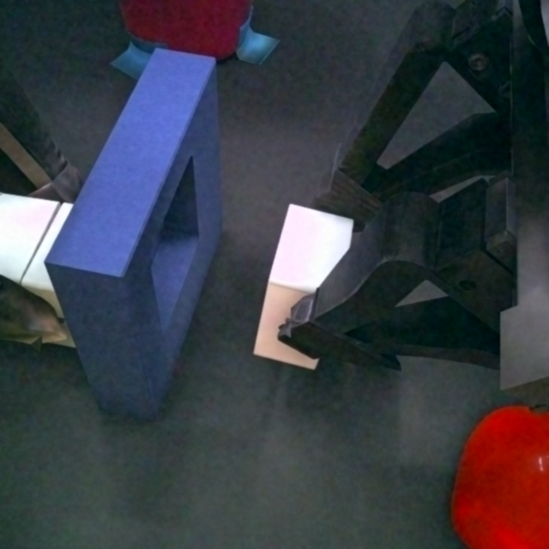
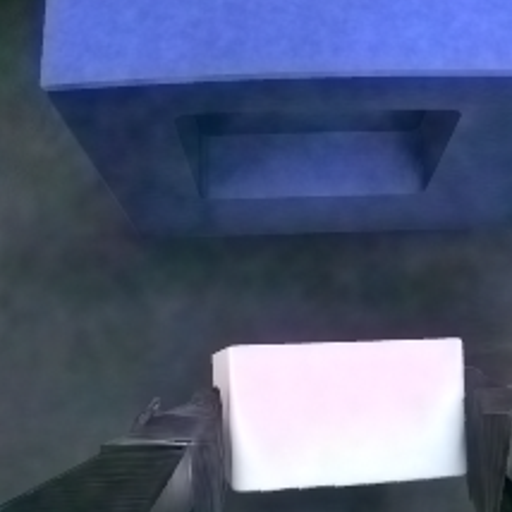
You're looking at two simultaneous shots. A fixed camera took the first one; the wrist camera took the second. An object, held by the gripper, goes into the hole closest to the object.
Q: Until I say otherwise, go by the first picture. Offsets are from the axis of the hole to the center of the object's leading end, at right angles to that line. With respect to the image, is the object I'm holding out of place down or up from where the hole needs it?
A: down
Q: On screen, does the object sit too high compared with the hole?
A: No
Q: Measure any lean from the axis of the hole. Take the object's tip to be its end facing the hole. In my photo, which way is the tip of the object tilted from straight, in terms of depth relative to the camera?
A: Toward the camera
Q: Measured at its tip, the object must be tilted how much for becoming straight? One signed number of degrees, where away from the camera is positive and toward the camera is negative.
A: +4°
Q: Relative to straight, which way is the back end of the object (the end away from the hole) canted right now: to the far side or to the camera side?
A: Far side
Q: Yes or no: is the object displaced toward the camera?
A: No
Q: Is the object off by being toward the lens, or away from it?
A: Away from the lens, 7.4 mm.
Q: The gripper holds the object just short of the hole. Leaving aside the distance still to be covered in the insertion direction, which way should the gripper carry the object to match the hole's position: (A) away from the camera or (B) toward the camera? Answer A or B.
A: B
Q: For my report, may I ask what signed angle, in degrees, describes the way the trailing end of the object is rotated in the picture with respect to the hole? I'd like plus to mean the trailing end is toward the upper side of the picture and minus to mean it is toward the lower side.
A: -3°
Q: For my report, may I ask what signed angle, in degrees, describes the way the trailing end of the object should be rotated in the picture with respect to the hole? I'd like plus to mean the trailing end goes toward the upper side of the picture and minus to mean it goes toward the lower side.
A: +3°
